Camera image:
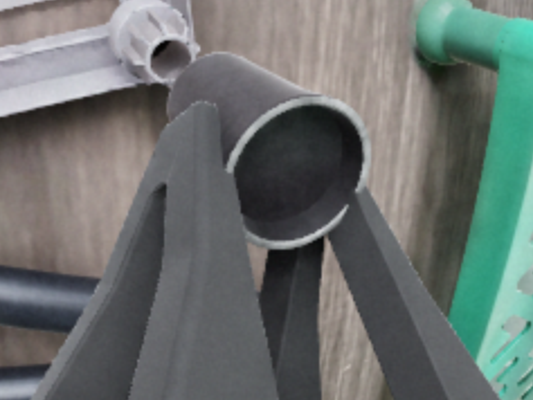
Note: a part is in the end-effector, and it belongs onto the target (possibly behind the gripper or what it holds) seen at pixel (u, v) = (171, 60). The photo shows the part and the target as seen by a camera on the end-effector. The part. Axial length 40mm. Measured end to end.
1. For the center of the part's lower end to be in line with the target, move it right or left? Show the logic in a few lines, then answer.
Leading end at [214, 100], target at [171, 60]
Gap along the axis ≈ 31.7 mm
Pushed straight on, it lands at [178, 66]
Its miss has a component of 7.2 px right
Scale that way ≈ 3.59 px/mm
Offset = 7.2 / 3.59 = 2.0 mm
So: left

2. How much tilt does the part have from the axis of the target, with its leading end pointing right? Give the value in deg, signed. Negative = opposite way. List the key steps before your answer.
Leading end at [214, 100]
30 mm back along its center line: [274, 153]
If it were straight, that would be at [267, 150]
The difference has a component of 7.4 px right
At about 5.3 px/mm, that's 7.4 / 5.3 = 1.4 mm
Its rear end leans asin(1.4 / 30) = 3° that way, so its leading end points left
So: -3

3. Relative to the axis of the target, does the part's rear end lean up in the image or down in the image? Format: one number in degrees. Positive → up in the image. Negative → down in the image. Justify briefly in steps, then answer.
Leading end at [214, 100]
30 mm back along its center line: [274, 153]
If it were straight, that would be at [267, 150]
The difference has a component of 4.2 px down in the image
At about 5.21 px/mm, that's 4.2 / 5.21 = 0.8 mm
Its rear end leans asin(0.8 / 30) = 2° that way, so its leading end points up in the image
So: -2

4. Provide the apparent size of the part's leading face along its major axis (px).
102 px

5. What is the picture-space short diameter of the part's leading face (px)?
90 px

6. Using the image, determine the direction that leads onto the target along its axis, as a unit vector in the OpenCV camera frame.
[-0.36, -0.29, 0.89]

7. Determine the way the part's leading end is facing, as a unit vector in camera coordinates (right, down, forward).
[-0.41, -0.31, 0.86]

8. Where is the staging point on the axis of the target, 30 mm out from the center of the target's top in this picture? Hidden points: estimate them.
[203, 91]

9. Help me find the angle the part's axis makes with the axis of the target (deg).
3°
